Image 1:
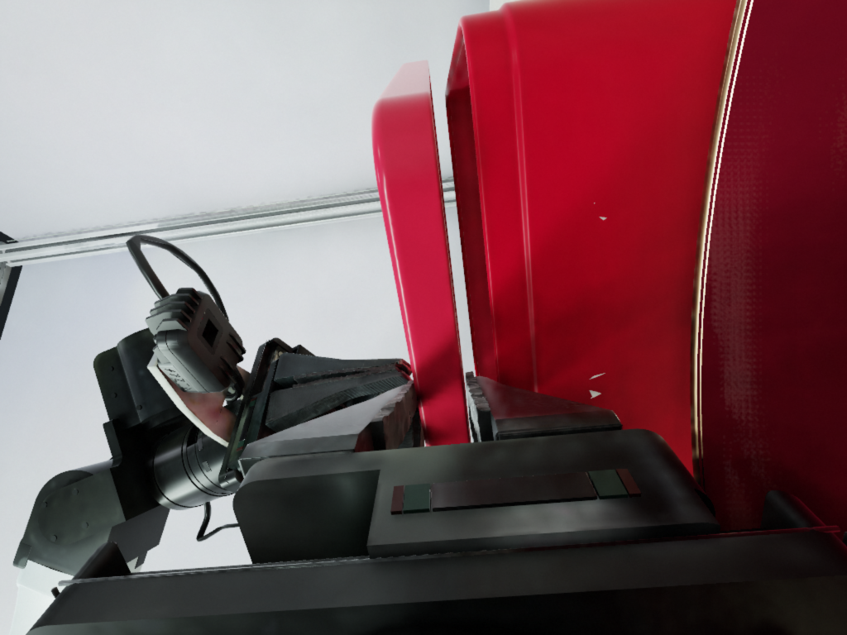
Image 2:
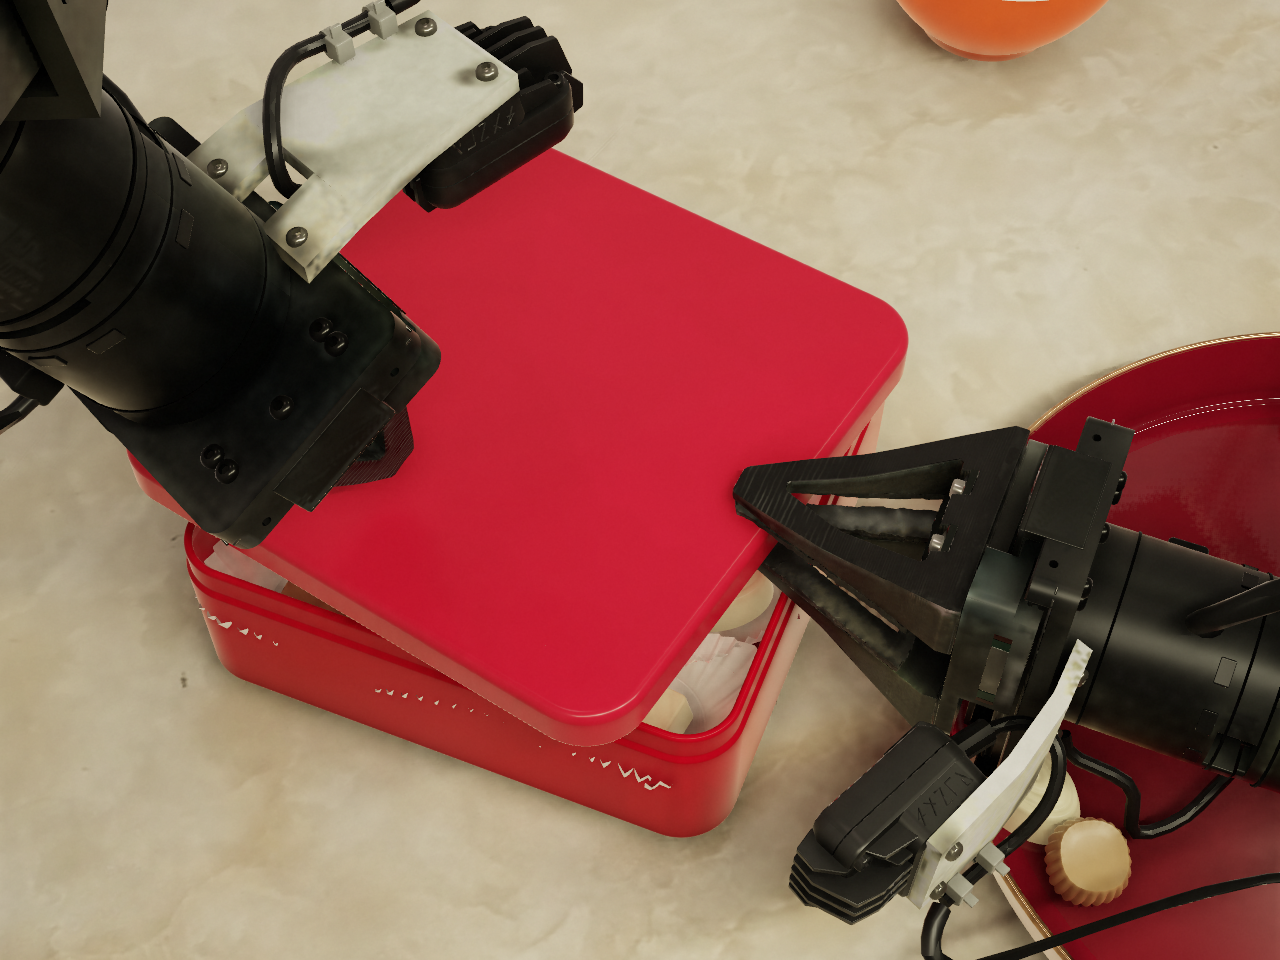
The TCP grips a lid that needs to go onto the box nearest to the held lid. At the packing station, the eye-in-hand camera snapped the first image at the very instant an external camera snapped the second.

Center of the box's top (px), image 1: (472,284)
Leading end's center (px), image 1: (453,285)
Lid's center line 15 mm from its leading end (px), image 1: (422,288)
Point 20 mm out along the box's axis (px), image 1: (429,289)
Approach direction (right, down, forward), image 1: [0.99, -0.12, -0.06]
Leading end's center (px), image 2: (528,409)
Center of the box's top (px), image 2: (554,429)
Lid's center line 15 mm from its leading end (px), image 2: (526,378)
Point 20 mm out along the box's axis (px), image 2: (552,389)
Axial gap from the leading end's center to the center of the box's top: 9 mm
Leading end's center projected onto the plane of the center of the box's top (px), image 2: (529,426)
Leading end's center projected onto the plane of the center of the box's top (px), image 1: (471,283)
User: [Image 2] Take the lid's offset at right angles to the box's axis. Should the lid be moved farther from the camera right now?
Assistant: No
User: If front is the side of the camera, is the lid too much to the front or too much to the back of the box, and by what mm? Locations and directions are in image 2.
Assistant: Too much to the back, 2 mm.
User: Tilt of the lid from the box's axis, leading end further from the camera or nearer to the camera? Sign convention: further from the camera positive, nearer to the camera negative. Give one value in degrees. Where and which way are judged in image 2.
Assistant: -1
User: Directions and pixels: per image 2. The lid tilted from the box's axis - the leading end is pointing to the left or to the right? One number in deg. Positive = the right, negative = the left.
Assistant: 1
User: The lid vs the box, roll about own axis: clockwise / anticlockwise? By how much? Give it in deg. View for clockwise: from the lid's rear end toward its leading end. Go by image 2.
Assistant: Clockwise, 12°
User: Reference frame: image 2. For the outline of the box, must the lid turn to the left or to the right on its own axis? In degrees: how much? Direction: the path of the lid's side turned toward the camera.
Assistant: Right, 12°
